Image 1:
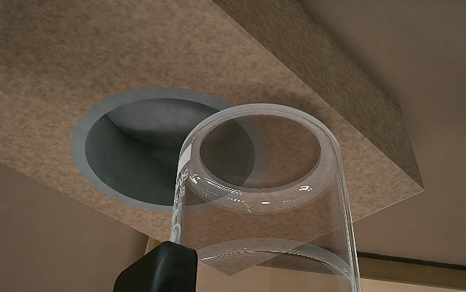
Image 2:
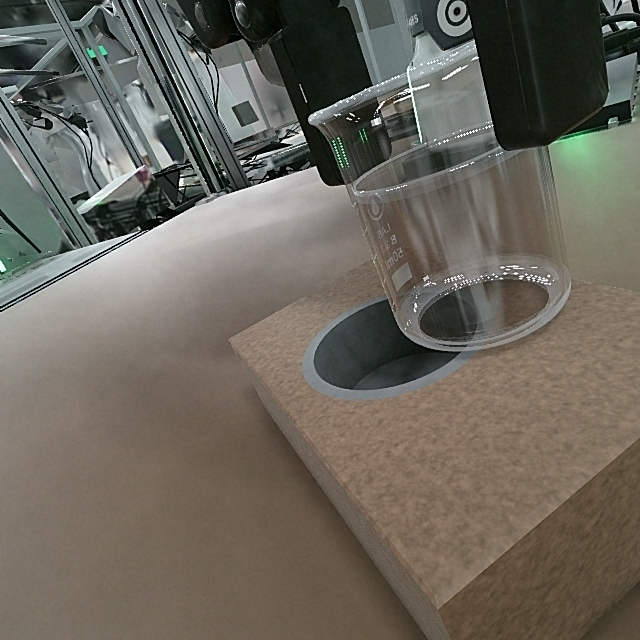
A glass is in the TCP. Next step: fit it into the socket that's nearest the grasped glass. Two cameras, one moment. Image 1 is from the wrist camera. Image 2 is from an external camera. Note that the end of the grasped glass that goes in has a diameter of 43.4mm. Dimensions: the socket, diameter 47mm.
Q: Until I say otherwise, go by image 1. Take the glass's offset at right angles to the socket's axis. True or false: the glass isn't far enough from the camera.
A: True
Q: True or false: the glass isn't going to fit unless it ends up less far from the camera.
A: False
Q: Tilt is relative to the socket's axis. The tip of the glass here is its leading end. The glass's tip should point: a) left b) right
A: a
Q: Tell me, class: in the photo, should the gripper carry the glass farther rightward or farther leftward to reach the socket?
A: It should carry it farther leftward.
